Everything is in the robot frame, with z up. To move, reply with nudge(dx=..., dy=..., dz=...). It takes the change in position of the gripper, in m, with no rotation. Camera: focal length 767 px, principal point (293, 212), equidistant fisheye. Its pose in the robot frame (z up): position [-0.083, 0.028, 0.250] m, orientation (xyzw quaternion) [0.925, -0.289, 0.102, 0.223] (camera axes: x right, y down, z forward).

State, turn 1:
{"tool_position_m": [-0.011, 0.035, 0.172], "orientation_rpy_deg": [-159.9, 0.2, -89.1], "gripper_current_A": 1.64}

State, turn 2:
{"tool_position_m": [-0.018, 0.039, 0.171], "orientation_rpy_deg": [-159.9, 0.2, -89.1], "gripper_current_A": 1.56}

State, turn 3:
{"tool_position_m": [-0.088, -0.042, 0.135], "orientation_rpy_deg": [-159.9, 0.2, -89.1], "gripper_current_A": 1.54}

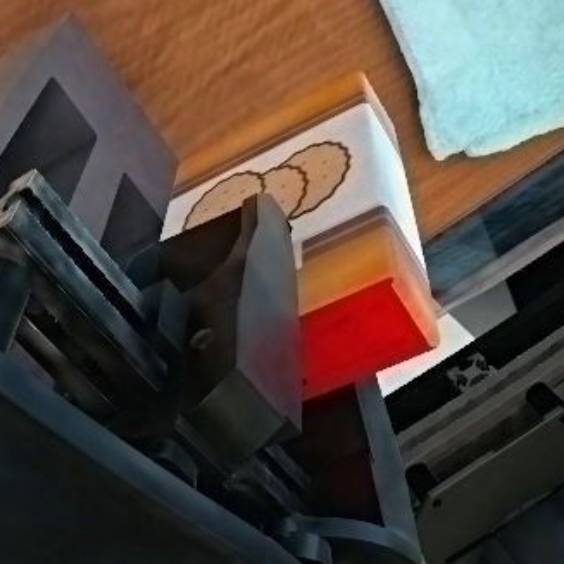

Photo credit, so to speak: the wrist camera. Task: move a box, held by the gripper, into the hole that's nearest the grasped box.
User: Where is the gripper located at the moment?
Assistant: [-0.088, -0.042, 0.135]

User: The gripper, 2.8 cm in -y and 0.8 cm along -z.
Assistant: nudge(dx=0.000, dy=-0.028, dz=-0.008)

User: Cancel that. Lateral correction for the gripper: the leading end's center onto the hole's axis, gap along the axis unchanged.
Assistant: nudge(dx=-0.001, dy=0.005, dz=0.002)

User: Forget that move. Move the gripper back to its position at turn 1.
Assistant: nudge(dx=0.077, dy=0.077, dz=0.037)
